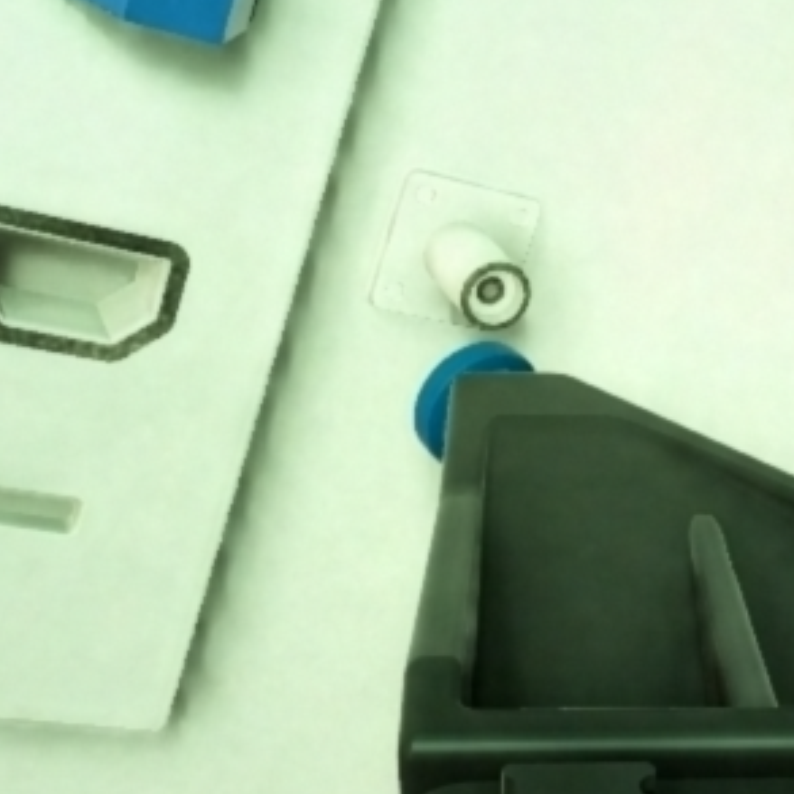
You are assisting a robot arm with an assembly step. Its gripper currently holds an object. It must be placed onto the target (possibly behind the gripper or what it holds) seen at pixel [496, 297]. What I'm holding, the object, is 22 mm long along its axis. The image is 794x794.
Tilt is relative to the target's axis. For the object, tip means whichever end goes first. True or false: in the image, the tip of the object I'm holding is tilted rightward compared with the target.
False
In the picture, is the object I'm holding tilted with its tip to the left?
Yes
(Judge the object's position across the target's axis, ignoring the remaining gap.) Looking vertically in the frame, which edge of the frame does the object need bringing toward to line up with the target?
The top edge
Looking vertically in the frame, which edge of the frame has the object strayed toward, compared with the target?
The bottom edge
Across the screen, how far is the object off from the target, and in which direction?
8.0 mm to the left
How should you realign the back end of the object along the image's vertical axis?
Tilt it up
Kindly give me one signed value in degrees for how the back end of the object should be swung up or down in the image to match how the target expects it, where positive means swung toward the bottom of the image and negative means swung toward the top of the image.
-8°
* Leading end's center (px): (470, 398)
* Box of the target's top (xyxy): [461, 262, 531, 331]
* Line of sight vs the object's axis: 42°
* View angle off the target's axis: 28°
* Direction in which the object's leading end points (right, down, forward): [-0.56, -0.51, 0.65]
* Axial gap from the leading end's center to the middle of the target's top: 14.0 mm
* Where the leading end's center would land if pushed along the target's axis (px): (432, 350)
